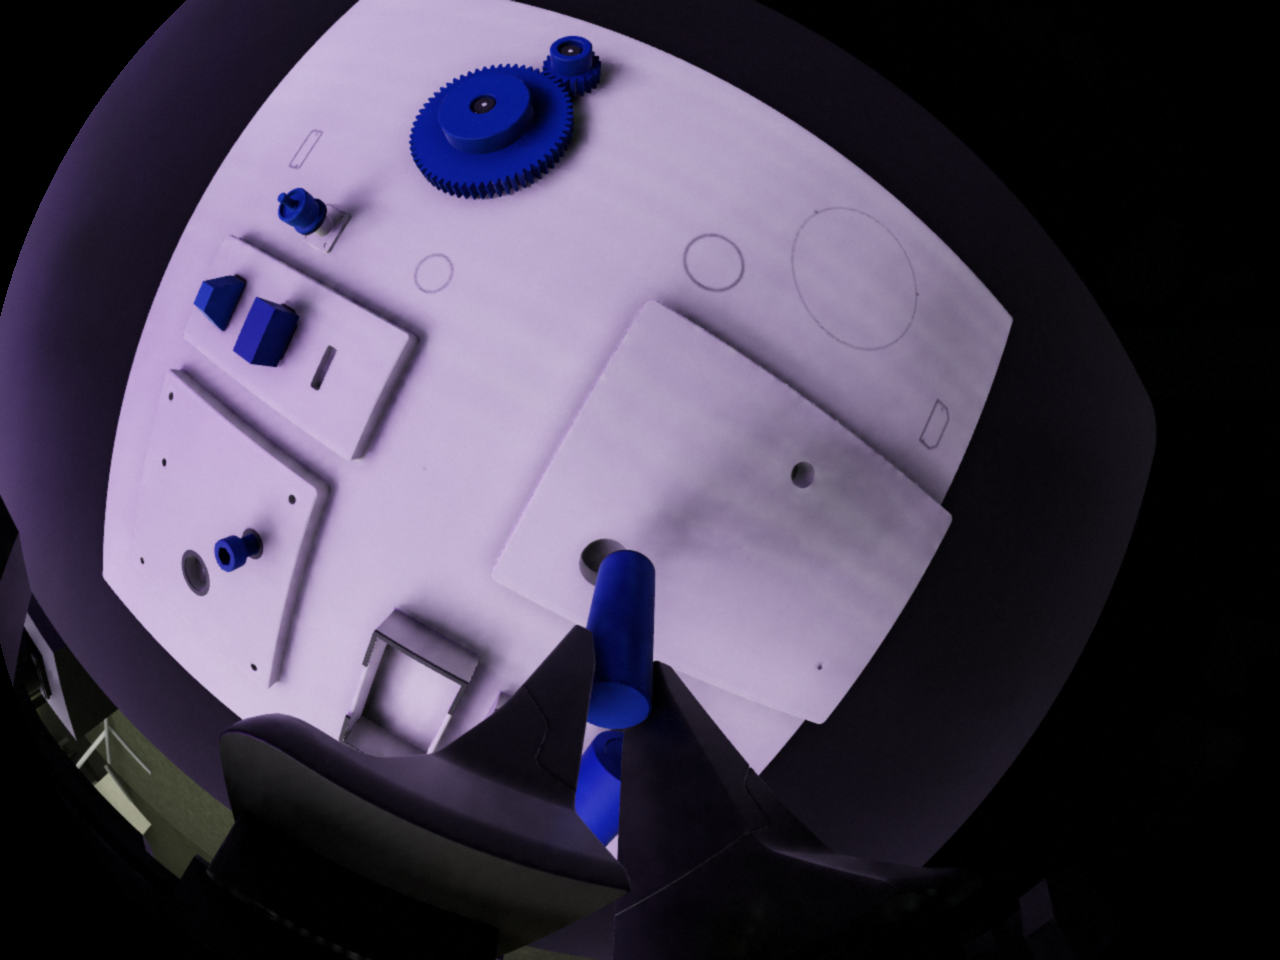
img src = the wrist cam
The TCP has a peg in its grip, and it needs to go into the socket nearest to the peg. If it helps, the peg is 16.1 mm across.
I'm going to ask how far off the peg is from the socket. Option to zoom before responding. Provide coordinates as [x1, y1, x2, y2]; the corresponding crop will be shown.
[480, 500, 790, 810]
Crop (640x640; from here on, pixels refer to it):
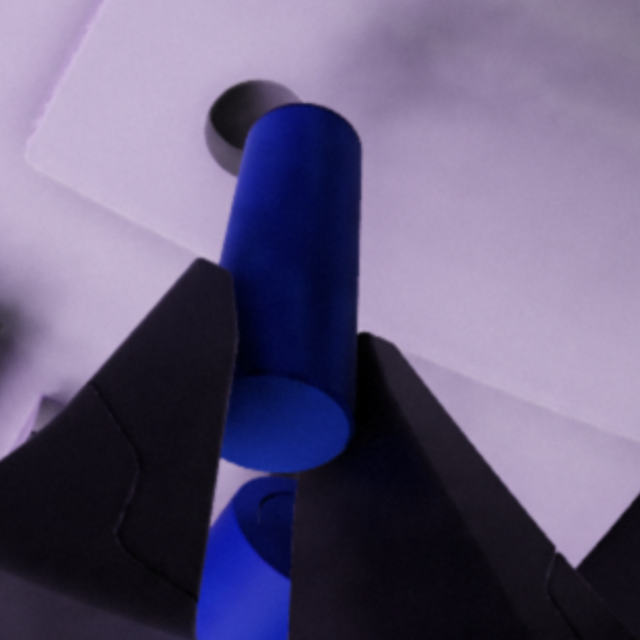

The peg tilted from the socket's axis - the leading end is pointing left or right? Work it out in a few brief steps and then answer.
Leading end at (303, 150)
30 mm back along its center line: (285, 297)
If it were straight, that would be at (323, 242)
The difference has a component of 46.0 px left
At about 9.14 px/mm, that's 46.0 / 9.14 = 5.0 mm
Its tail end leans asin(5.0 / 30) = 10° that way, so its leading end points right
Answer: right

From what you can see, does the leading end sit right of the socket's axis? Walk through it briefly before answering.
Leading end at (303, 150), socket at (259, 131)
Gap along the axis ≈ 18.6 mm
Pushed straight in, it lands at (295, 111)
Its miss has a component of 38.5 px right
Scale that way ≈ 6.36 px/mm
Offset = 38.5 / 6.36 = 6.1 mm
Answer: yes

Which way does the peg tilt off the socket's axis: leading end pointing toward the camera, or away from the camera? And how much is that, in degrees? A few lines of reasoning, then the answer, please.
If it were straight, the peg would be seen about 20° from end-on
It's seen about 34° from end-on
Its tail end leans 34 - 20 = 14° away from the camera, so its leading end points toward the camera
Answer: 14 degrees toward

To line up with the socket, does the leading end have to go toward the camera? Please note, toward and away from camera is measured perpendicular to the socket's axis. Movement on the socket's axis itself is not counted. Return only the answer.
no

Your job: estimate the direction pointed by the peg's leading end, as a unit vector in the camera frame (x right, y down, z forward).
[0.04, -0.37, 0.93]

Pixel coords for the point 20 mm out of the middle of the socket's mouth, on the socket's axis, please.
(263, 177)

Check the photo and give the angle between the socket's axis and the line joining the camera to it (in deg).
18

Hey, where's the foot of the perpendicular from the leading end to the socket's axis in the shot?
(262, 173)
